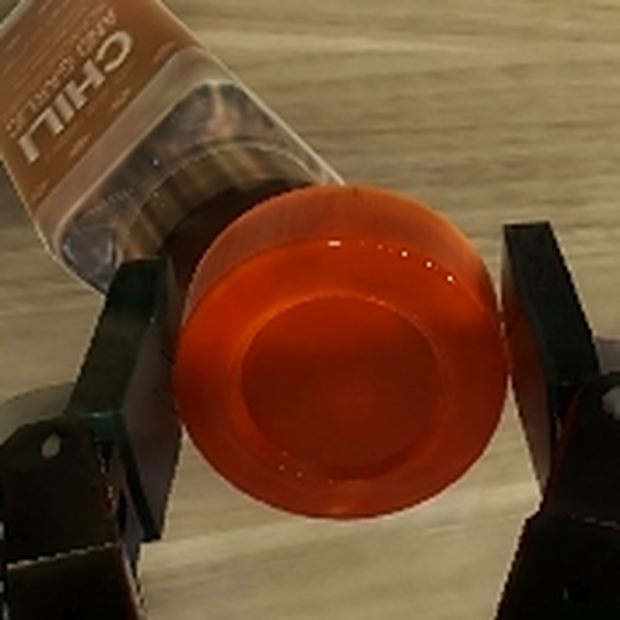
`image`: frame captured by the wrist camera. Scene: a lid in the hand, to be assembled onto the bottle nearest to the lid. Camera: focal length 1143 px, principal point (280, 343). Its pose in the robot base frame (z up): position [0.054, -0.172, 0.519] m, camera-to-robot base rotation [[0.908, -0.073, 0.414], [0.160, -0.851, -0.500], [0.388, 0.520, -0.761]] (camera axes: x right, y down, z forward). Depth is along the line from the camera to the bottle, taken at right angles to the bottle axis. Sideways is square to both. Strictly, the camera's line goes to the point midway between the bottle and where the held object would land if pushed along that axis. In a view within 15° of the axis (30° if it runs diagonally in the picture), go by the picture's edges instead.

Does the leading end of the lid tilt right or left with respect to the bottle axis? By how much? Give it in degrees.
20 deg right

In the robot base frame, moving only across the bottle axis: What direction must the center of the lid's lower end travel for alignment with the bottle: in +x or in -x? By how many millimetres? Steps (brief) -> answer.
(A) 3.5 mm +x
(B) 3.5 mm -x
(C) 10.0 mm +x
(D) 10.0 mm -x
Move right ≈ -5.8 mm, along [0.74, 0.67, 0.00]
Move away from the camera ≈ 1.2 mm, along [0.67, -0.74, 0.00]
x: -5.8 × 0.74 + 1.2 × 0.67 = -3.5 mm
=> B

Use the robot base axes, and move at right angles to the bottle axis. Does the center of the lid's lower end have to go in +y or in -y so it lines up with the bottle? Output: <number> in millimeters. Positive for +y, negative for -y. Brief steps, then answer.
Move right ≈ -5.8 mm, along [0.74, 0.67, 0.00]
Move away from the camera ≈ 1.2 mm, along [0.67, -0.74, 0.00]
y: -5.8 × 0.67 + 1.2 × -0.74 = -4.8 mm
=> -4.8

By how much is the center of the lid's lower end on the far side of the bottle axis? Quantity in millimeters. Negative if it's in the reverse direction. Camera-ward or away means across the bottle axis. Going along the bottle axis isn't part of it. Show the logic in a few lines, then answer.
Leading end at (341, 330), bottle at (256, 287)
Gap along the axis ≈ 21.6 mm
Pushed straight on, it lands at (281, 259)
Its miss has a component of 6.0 px towards the camera
Scale that way ≈ 5.1 px/mm
Offset = 6.0 / 5.1 = 1.2 mm
=> -1.2

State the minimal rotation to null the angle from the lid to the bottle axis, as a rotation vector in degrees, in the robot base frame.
[0, 27, 0]

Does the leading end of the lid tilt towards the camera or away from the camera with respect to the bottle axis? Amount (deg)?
19 deg away

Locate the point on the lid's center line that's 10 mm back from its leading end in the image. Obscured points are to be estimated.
(339, 366)

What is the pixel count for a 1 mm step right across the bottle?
6.4

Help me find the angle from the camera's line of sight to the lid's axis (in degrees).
29

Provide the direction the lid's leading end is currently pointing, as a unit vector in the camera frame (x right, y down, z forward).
[0.07, -0.50, 0.87]

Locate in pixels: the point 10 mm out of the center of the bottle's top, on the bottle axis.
(281, 319)

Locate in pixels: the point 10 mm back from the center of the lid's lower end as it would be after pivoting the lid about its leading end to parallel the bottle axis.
(372, 368)

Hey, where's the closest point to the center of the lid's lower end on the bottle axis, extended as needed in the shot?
(313, 360)
